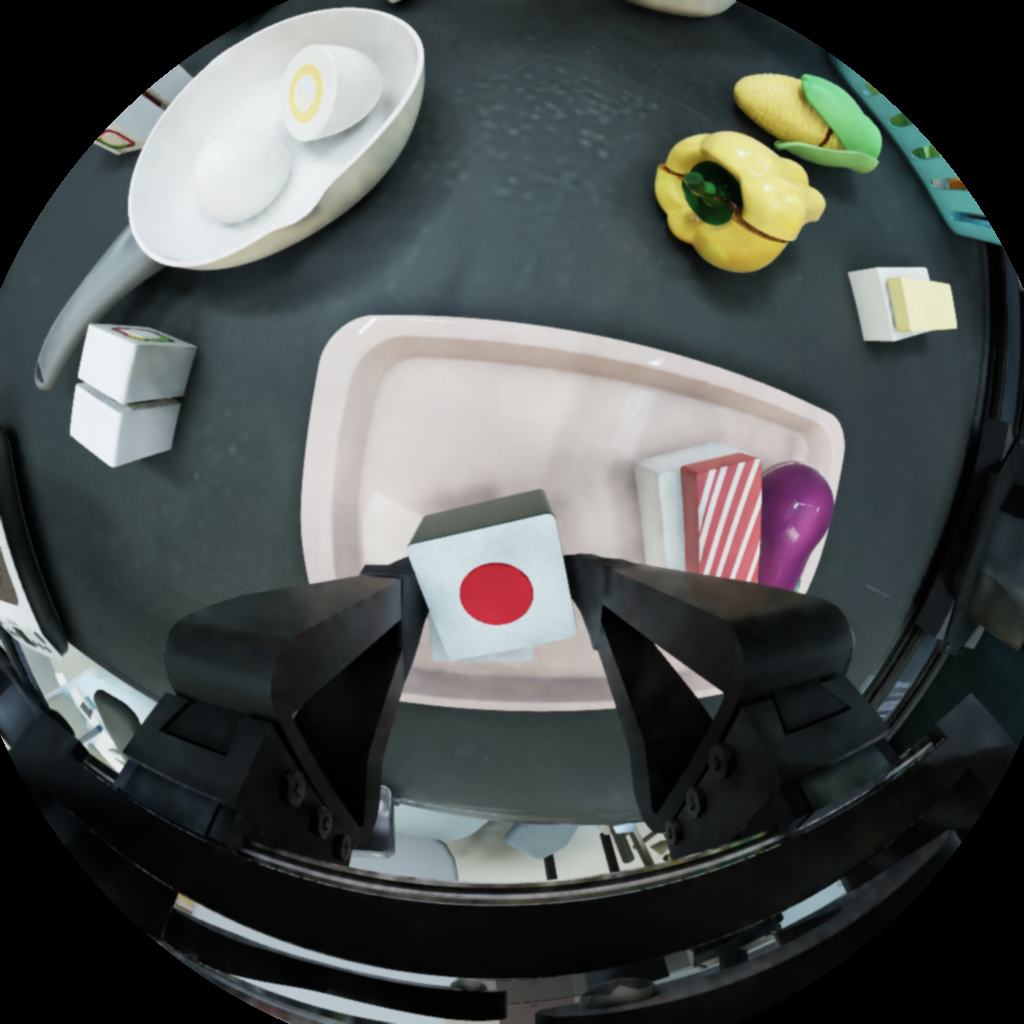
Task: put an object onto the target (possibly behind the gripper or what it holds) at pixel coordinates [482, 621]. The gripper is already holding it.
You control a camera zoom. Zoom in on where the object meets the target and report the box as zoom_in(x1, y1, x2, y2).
zoom_in(300, 290, 670, 660)
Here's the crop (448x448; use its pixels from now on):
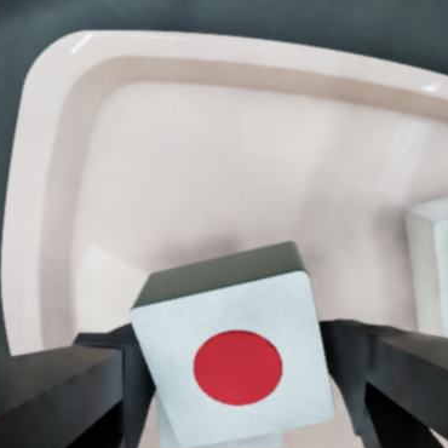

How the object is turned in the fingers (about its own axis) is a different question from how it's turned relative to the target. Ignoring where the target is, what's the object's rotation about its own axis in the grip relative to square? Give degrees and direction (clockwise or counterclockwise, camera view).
13° counterclockwise

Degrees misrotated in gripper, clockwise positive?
-13°

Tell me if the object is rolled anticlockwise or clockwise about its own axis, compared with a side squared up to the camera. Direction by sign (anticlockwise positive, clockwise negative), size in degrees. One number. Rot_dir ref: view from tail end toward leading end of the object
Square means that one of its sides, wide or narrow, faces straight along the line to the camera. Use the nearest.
+15

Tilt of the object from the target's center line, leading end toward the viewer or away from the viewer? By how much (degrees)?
1 deg toward

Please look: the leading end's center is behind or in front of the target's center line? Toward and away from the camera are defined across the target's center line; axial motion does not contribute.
In front

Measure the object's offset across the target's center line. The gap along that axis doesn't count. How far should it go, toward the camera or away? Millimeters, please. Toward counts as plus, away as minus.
-24 mm

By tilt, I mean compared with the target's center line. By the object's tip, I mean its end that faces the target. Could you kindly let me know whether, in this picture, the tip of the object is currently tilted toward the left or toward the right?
The tip is tilted toward the right.

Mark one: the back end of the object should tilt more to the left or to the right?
right

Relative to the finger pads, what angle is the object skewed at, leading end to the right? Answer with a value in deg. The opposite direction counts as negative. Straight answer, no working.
0

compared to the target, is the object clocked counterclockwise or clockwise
counterclockwise

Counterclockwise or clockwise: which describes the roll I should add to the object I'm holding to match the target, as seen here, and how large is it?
Clockwise, 16°.
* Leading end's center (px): [238, 324]
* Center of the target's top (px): [221, 400]
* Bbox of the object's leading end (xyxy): [145, 237, 323, 398]
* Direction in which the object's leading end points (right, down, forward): [-0.03, -0.33, 0.94]
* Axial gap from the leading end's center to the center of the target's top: 3 mm
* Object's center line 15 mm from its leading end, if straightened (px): [241, 353]
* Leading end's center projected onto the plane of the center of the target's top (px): [238, 320]
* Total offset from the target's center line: 25 mm
